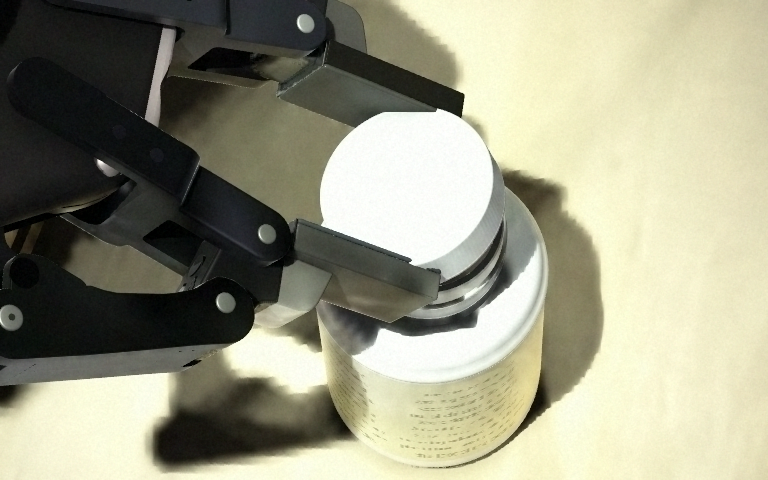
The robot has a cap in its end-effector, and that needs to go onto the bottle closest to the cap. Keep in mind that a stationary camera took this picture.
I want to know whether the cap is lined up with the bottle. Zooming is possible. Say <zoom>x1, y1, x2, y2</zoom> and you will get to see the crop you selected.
<zoom>280, 30, 630, 380</zoom>
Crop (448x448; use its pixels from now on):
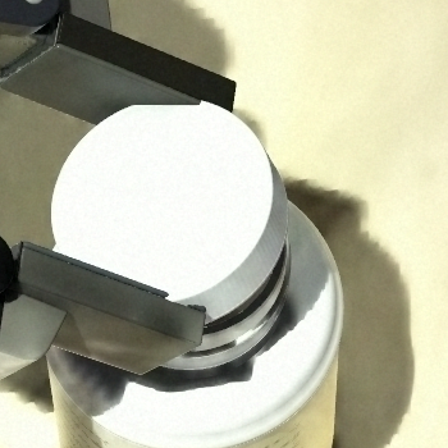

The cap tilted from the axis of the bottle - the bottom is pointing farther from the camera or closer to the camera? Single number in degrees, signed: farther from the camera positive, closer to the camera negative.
-2

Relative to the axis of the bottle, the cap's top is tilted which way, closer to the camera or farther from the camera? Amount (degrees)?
2 deg farther

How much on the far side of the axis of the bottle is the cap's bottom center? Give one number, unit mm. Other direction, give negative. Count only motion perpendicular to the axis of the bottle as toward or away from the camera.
0

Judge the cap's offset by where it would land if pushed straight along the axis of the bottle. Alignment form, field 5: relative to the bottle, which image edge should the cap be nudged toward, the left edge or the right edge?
Right edge

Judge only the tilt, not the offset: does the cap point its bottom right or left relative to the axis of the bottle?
right

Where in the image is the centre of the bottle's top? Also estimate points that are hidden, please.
[187, 246]

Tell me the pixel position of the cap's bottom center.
[176, 226]

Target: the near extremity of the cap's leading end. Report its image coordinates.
[180, 331]

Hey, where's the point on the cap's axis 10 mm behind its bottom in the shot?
[162, 201]

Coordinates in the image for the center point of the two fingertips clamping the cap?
[199, 232]

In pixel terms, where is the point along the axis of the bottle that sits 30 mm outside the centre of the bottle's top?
[184, 173]

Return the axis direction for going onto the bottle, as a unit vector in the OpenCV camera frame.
[0.03, 0.40, 0.92]

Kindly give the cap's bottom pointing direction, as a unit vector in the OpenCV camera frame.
[0.26, 0.41, 0.87]

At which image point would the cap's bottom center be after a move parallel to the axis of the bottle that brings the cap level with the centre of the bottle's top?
[177, 246]
